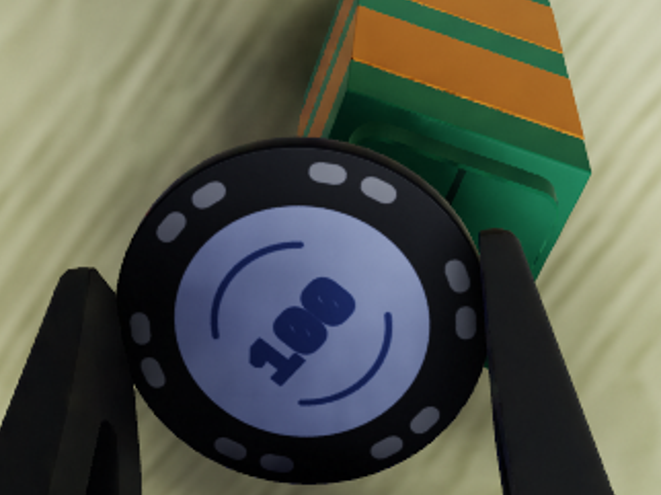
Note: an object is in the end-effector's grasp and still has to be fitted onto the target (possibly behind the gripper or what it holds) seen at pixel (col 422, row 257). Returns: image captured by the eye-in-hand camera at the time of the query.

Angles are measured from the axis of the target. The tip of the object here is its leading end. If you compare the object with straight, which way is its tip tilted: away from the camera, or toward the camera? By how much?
Away from the camera, 7.8 degrees

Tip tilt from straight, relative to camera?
7.8° away from the camera.

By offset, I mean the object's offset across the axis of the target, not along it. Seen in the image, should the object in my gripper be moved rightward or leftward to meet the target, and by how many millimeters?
Rightward, 13 mm

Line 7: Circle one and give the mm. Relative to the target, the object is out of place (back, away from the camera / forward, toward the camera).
Forward, toward the camera, 5 mm

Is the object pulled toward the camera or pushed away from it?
pulled
